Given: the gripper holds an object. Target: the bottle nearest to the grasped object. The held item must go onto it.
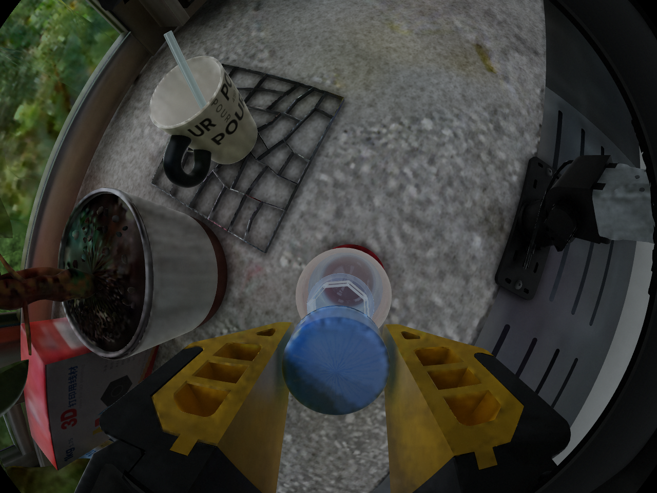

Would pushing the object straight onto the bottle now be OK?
No. Tilt the object's back end 3° left, pivoting on its leading end. Move the object 0.6 mm left and 9.5 mm up in the image. Then slide it straight on.

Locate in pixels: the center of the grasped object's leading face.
(336, 350)

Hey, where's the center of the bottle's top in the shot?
(338, 314)

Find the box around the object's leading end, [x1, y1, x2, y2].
[289, 304, 383, 391]

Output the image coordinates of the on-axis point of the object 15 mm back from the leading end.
(335, 366)

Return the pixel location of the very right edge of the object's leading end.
(383, 349)

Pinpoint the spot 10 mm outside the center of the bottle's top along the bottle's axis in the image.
(336, 319)

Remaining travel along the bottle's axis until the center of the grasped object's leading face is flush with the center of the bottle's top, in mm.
Can't tell exactly when looking along the axis: probably 13 to 25 mm. A side view would help.

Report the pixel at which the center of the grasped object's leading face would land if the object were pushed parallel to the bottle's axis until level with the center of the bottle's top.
(339, 337)
